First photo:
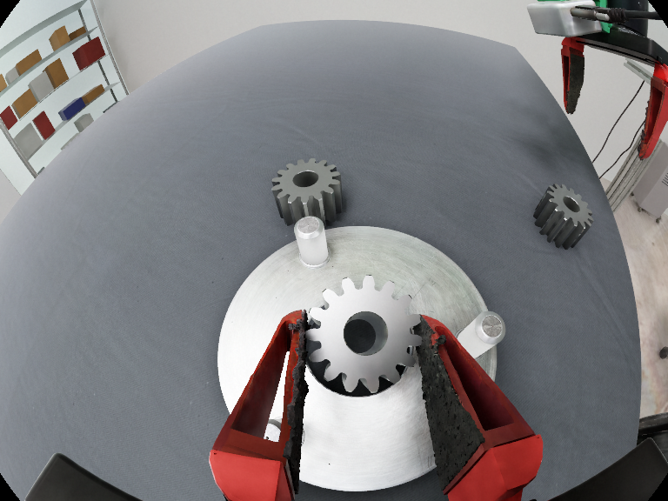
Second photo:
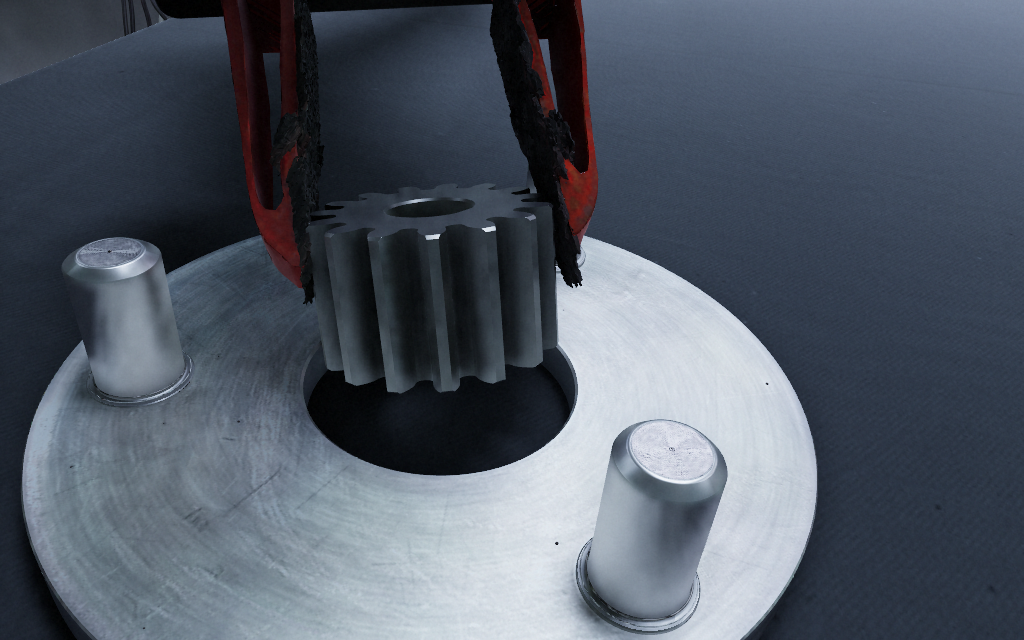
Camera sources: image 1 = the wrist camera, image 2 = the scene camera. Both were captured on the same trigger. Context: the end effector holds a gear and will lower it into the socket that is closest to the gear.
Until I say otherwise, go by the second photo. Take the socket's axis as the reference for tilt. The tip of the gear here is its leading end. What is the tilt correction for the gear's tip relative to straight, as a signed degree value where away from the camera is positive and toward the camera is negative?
+14°
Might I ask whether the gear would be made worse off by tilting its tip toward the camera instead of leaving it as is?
Yes
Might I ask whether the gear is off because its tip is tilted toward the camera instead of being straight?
Yes
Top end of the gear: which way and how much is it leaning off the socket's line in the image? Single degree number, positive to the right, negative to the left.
-7°
